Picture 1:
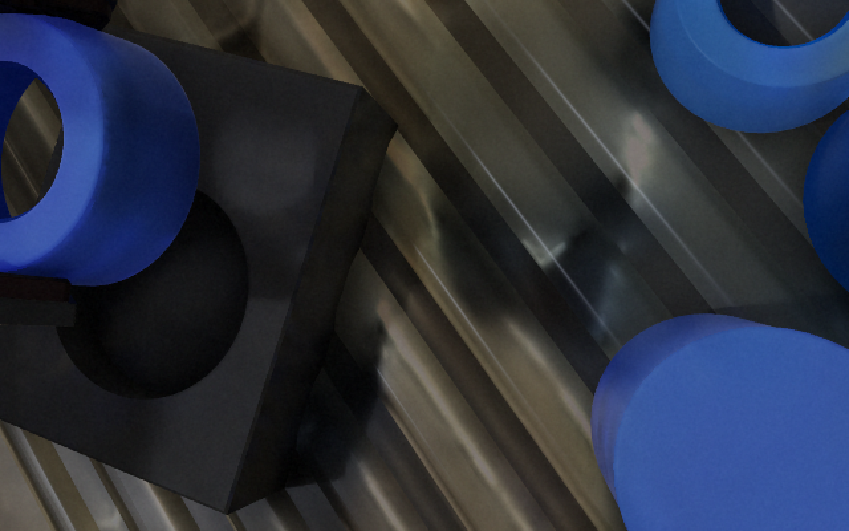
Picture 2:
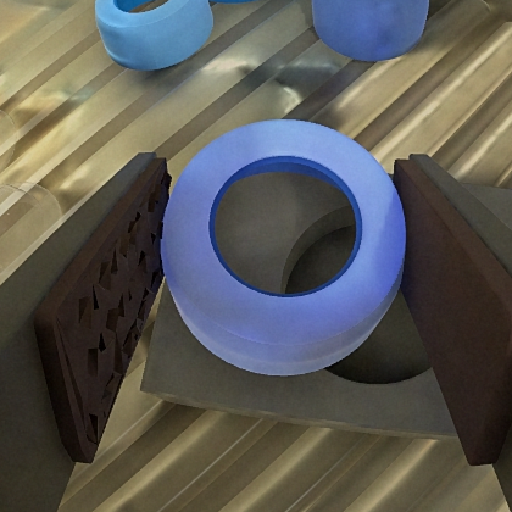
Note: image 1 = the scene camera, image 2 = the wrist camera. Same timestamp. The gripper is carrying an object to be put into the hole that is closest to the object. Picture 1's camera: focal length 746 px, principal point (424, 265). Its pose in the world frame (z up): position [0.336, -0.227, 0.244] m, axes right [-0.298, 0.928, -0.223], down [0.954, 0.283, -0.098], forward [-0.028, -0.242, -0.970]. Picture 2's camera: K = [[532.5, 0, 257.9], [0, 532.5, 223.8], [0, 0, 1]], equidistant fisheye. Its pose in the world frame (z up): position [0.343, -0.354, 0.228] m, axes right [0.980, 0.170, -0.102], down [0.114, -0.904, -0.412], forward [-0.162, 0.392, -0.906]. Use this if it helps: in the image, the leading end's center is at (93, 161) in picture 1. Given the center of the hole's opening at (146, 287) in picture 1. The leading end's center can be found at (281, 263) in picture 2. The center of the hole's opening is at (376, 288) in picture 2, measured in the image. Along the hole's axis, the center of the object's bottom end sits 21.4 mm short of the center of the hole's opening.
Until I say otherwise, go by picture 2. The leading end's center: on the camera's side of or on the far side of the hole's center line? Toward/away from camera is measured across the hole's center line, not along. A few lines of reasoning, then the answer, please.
Picture 2: leading end at (281, 263), hole at (376, 288)
Picture 1: leading end at (93, 161), hole at (146, 287)
Let g be the gap along the axis, d the offset away from picture 2's camera, and s the offset to the right in picture 2
s ≈ -20.7 mm
In picture 2 it looks -1.5 mm out along the axis: 0.32 g + 0.92 d + 0.25 s = -1.5
In picture 1 it looks 12.0 mm out along the axis: 0.55 g - 0.82 d + 0.13 s = 12.0
Solving: g = 21.5 mm, d = -3.5 mm
Final answer: camera's side
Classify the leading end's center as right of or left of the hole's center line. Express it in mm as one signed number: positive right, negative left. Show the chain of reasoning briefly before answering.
Leading end at (281, 263), hole at (376, 288)
Gap along the axis ≈ 21.4 mm
Pushed straight in, it lands at (287, 294)
Its miss has a component of 88.5 px left
Scale that way ≈ 4.28 px/mm
Offset = 88.5 / 4.28 = 20.7 mm
Final answer: -20.7
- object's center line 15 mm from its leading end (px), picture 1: (27, 148)
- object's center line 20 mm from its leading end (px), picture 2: (285, 224)
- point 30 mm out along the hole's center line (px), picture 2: (393, 238)
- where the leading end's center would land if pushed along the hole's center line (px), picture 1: (160, 186)
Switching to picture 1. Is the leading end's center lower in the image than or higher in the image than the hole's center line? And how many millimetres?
higher, 20.8 mm
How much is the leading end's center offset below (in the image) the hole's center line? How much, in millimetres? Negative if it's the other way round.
-20.8
